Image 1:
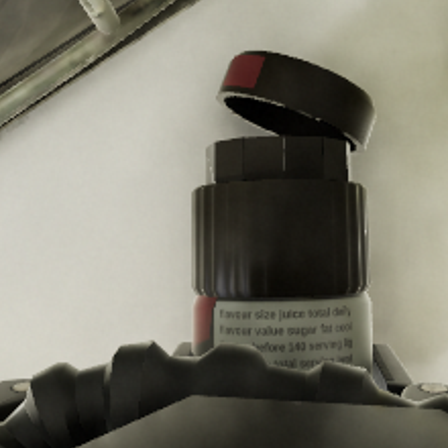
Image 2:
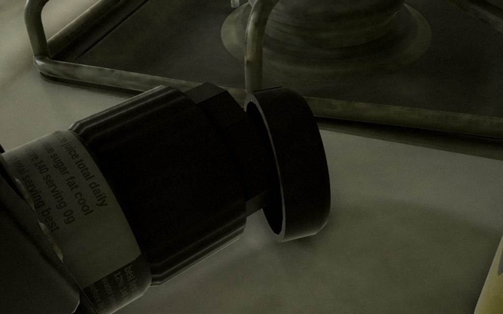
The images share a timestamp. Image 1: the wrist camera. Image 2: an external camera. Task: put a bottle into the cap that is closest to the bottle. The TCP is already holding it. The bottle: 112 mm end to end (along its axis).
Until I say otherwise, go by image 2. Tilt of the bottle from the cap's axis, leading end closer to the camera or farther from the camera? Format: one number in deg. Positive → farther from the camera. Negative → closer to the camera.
+16
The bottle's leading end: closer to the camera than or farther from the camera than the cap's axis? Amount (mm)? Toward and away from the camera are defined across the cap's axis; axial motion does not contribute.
6 mm closer
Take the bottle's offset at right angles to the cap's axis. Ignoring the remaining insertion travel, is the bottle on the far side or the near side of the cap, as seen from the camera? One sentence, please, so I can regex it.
It is on the near side.
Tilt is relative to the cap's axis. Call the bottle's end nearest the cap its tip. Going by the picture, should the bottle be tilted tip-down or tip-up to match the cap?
tip-down
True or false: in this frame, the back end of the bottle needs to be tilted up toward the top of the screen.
True
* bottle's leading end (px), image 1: (278, 146)
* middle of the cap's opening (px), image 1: (289, 125)
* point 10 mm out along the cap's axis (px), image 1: (276, 160)
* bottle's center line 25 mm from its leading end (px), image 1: (280, 248)
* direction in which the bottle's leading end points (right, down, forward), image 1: [-0.02, -0.99, 0.15]
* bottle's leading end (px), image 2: (231, 146)
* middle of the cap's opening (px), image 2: (262, 168)
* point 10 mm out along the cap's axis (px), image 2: (227, 175)
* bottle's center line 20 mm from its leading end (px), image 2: (164, 180)
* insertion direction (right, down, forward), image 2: [0.97, -0.20, 0.17]
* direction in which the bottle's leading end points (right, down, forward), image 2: [0.81, -0.43, 0.41]
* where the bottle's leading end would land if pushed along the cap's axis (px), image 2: (261, 140)
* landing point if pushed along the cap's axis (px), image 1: (289, 117)
